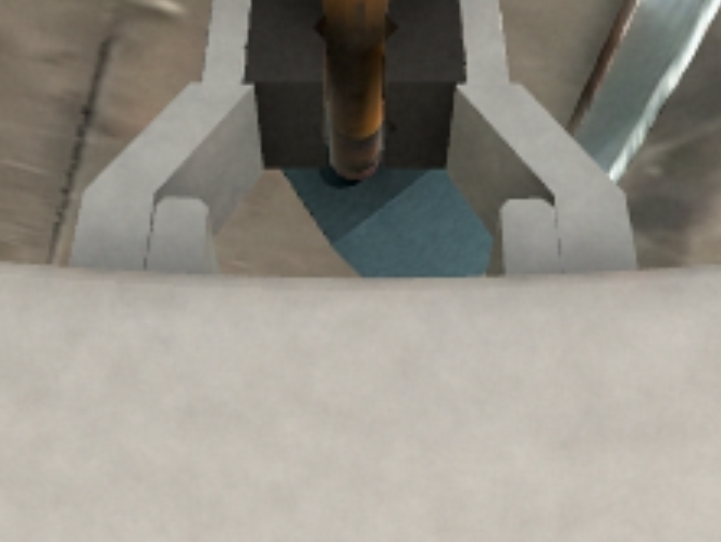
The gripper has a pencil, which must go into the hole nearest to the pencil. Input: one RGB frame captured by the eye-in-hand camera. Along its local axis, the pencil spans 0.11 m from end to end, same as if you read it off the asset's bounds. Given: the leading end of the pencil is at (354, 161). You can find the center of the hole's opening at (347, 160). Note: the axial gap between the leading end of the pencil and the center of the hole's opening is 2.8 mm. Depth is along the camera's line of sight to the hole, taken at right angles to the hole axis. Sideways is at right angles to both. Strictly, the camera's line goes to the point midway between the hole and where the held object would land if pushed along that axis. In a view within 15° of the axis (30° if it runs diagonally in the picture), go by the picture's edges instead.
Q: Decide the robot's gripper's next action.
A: Tilt the pencil's tail end 14° to the left and 24° away from the viewer, pivoting on its leading end. Shift the pencil 4 mm away from the viewer. Then guide it straight in.
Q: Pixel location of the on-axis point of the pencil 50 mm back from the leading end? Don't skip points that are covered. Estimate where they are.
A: (355, 12)
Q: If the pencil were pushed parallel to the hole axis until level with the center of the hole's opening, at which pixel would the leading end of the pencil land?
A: (361, 169)
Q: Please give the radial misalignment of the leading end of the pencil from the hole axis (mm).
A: 4 mm
